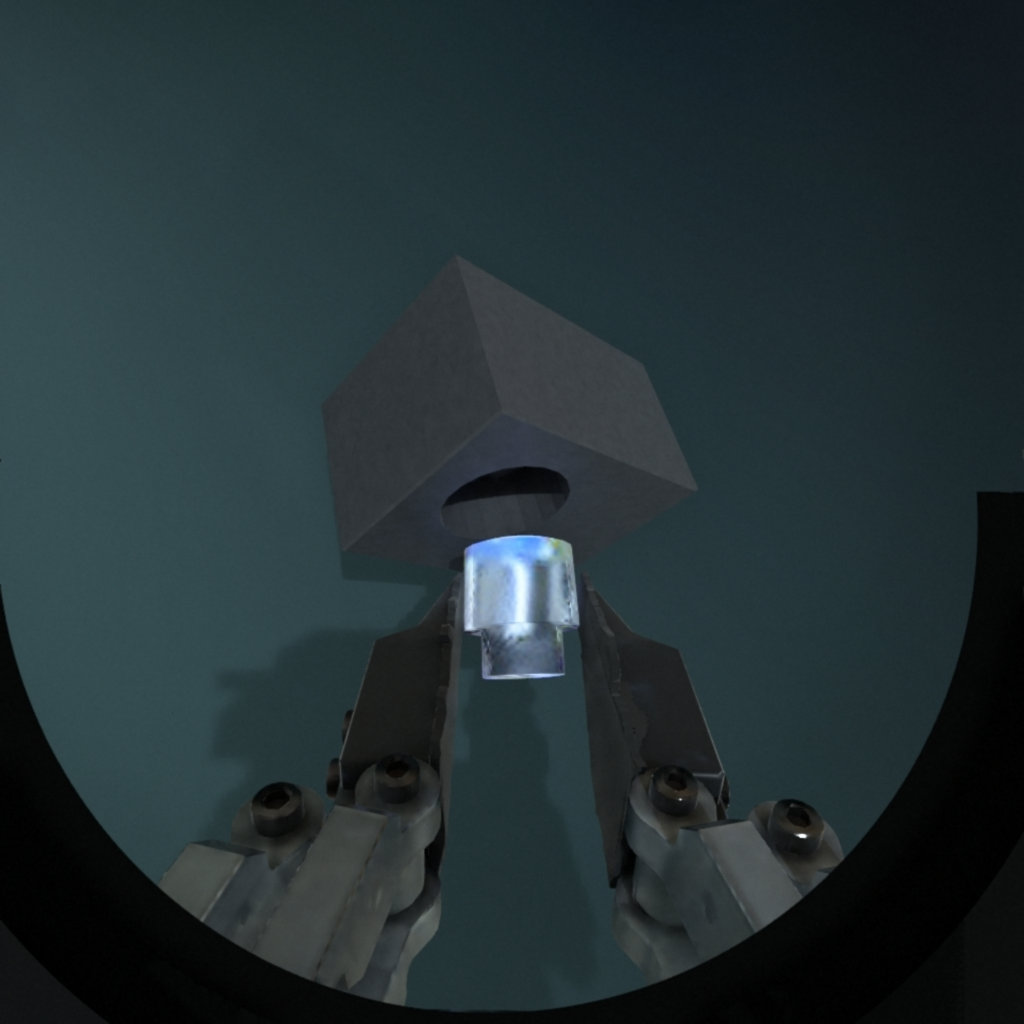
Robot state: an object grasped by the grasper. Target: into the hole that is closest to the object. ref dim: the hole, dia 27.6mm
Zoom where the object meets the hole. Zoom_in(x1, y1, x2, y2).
zoom_in(370, 410, 680, 720)
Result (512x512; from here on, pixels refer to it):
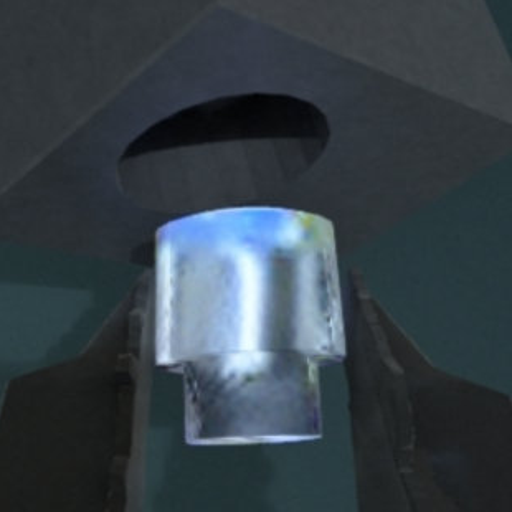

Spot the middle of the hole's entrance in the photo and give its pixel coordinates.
(223, 157)

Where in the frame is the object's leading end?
(243, 224)

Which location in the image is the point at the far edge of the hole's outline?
(237, 205)

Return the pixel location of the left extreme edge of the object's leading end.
(155, 229)

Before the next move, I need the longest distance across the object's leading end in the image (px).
178 px

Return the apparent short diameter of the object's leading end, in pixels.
43 px

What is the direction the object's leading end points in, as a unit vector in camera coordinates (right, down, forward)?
[-0.05, -0.96, 0.28]

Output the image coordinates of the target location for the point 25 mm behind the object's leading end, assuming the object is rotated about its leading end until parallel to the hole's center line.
(297, 415)

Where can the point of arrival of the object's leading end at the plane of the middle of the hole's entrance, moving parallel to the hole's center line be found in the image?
(227, 165)

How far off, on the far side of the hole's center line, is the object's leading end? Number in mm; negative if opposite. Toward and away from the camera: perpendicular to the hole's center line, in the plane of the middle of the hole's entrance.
2.2

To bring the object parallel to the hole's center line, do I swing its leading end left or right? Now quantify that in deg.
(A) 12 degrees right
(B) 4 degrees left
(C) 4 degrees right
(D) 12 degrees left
D

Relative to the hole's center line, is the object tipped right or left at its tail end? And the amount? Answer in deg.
left, 12 degrees

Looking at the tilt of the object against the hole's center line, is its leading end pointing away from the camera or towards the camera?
towards
